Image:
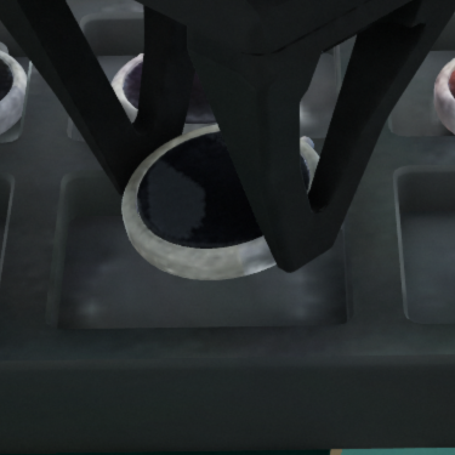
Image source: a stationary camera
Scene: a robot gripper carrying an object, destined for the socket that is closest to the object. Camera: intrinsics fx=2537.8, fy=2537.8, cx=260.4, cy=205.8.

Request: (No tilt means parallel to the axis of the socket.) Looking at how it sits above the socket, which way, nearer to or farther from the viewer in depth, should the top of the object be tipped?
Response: Away from the viewer

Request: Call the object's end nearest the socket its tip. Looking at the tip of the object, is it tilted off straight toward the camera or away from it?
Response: Away

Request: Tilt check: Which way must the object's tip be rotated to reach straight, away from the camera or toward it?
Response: The tip must be rotated 9° toward the camera.

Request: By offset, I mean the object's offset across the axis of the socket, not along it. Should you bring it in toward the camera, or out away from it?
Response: Out away from it

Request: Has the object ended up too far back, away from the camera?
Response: No

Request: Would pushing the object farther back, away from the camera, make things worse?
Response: No

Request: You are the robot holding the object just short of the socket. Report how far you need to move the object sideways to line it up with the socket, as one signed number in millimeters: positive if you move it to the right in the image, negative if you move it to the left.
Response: -6.2 mm

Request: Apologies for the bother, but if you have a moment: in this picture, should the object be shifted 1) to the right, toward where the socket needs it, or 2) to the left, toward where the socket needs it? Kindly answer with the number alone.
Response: 2

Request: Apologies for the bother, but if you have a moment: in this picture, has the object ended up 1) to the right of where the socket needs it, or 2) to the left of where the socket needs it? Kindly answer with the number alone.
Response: 1

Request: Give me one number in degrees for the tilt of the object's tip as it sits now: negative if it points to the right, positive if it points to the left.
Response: -9°
